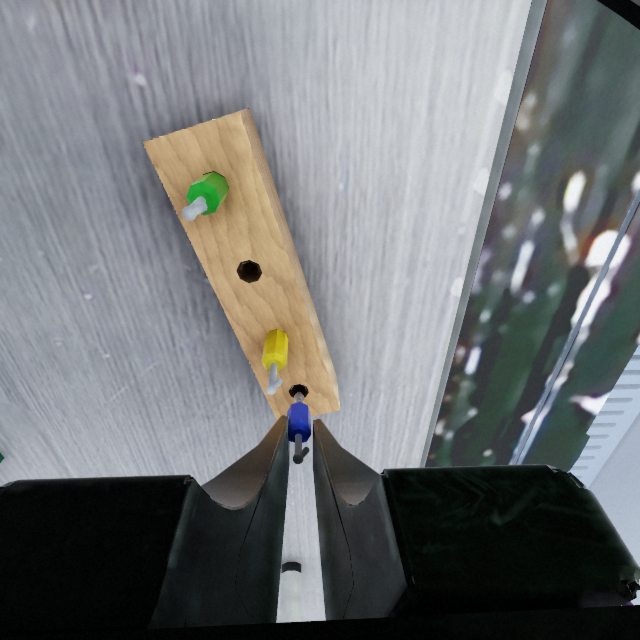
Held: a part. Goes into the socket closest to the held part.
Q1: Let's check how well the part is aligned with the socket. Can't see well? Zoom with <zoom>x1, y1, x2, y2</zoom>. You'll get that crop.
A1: <zoom>260, 360, 360, 460</zoom>
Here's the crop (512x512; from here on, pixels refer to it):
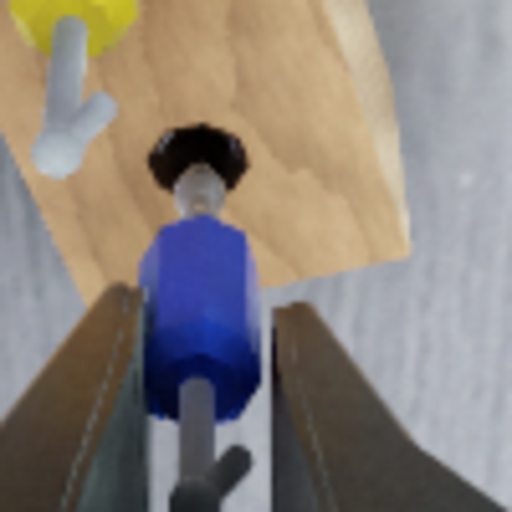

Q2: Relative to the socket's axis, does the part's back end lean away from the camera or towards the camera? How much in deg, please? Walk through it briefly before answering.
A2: If it were straight, the part would be seen about 44° from end-on
It's seen about 27° from end-on
Its back end leans 44 - 27 = 17° towards the camera, so its leading end points away from the camera
=> 17° towards
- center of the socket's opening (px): (198,162)
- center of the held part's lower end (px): (200,169)
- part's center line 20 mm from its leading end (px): (198,284)
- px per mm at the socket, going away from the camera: 8.1
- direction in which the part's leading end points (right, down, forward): [-0.05, -0.27, 0.96]
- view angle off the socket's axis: 44°
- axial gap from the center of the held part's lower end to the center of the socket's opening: 1.0 mm
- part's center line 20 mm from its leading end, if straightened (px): (198,341)
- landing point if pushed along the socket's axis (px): (200,162)
